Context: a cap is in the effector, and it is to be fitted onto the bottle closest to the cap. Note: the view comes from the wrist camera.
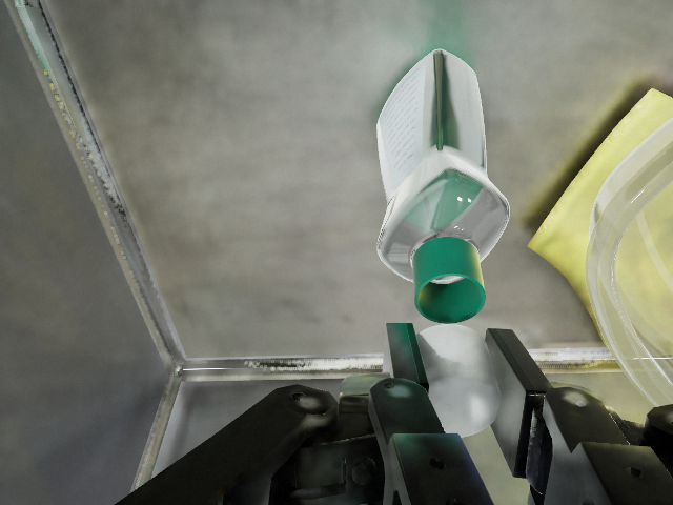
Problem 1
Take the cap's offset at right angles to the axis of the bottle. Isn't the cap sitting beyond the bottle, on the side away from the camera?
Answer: Yes
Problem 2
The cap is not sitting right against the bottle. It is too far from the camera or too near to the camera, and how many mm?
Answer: Too far from the camera, by 3.8 mm.
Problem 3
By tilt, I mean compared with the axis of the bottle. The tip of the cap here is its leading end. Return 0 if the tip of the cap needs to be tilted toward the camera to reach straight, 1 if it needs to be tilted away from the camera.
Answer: 0
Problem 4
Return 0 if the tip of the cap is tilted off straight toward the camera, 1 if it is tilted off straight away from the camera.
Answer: 1
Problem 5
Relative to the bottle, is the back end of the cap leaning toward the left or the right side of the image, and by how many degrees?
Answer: Toward the right side, 4 degrees
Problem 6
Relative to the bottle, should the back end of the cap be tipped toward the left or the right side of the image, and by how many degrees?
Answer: Toward the left side, 4 degrees
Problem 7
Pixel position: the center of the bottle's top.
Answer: (449, 299)
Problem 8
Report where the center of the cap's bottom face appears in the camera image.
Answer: (445, 355)
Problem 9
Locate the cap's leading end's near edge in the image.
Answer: (440, 323)
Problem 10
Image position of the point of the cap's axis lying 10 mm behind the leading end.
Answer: (450, 383)
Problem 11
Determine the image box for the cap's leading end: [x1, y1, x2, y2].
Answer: [402, 323, 488, 385]
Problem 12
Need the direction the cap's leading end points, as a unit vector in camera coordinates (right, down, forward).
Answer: [0.00, -0.57, 0.82]
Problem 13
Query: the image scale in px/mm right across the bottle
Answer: 3.5
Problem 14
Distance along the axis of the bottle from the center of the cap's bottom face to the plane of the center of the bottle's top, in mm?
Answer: 17.2 mm
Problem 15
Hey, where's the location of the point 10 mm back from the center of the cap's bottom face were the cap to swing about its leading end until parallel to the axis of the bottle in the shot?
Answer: (448, 385)
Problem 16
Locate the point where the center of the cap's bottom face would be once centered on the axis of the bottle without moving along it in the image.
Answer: (455, 345)
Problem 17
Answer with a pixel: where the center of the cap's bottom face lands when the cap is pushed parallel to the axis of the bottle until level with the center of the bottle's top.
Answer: (440, 309)
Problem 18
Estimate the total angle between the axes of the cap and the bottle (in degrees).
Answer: 7
